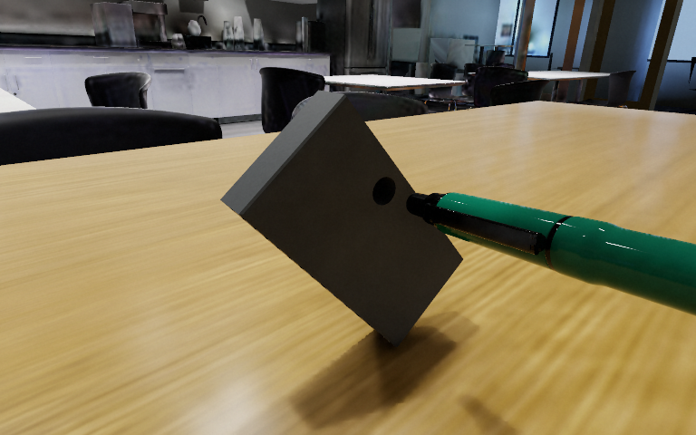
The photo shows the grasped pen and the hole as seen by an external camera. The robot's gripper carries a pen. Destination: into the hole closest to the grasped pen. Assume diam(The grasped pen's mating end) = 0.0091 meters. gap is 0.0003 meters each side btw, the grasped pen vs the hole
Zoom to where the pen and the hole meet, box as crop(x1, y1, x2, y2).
crop(340, 110, 520, 290)
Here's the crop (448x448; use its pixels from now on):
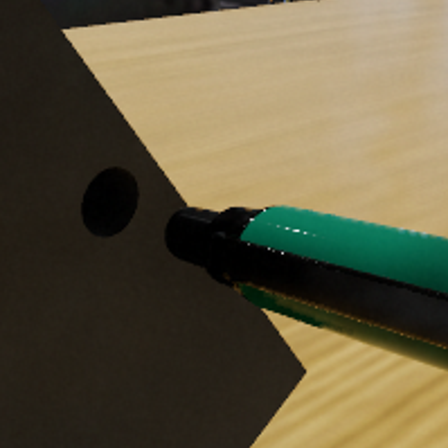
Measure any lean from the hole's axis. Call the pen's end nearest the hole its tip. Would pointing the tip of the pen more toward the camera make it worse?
No
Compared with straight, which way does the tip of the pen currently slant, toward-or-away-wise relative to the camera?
Away from the camera
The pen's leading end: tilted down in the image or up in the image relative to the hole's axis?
down
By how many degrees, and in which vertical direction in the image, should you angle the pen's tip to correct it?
4° up
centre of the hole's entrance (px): x=110, y=202
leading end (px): x=181, y=231
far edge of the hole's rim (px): x=135, y=212
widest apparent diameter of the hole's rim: 73 px
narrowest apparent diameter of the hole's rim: 53 px
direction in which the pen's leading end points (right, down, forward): [-0.43, -0.18, 0.89]
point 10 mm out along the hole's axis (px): x=160, y=222
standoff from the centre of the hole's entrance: 14.3 mm
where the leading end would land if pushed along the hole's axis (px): x=108, y=202
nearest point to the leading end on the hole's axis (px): x=183, y=232
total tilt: 12°
